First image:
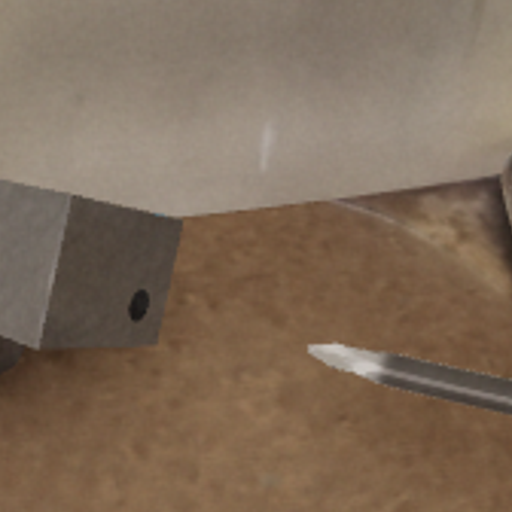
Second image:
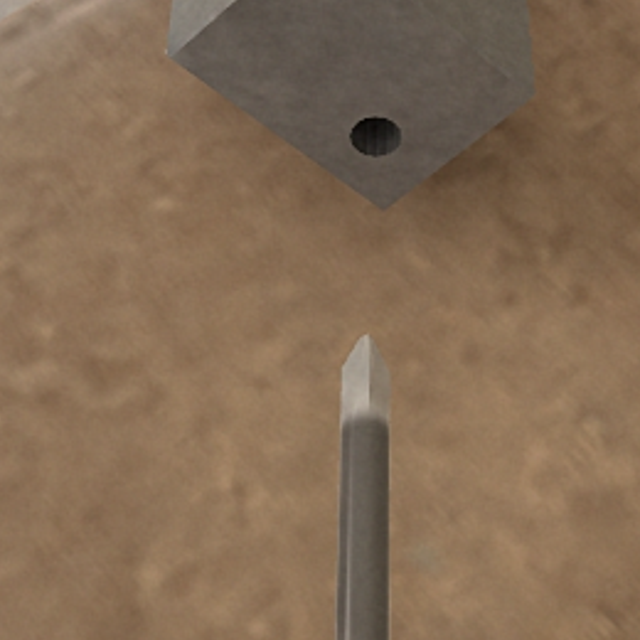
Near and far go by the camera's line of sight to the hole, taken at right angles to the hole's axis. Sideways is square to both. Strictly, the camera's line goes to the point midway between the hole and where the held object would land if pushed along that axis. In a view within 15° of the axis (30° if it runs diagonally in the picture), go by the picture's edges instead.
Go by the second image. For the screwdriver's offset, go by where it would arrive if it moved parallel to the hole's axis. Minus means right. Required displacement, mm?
-1 mm
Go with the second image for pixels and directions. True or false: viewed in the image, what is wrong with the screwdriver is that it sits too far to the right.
False
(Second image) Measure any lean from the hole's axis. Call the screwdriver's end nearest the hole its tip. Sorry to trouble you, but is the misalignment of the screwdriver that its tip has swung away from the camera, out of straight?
No
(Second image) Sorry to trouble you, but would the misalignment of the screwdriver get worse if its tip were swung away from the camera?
No
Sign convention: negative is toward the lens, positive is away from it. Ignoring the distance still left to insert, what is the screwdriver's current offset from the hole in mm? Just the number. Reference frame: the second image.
-2
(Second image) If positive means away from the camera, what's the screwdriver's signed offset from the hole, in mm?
-2 mm
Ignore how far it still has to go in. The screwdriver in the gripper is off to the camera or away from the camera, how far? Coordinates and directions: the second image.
To the camera, 2 mm.
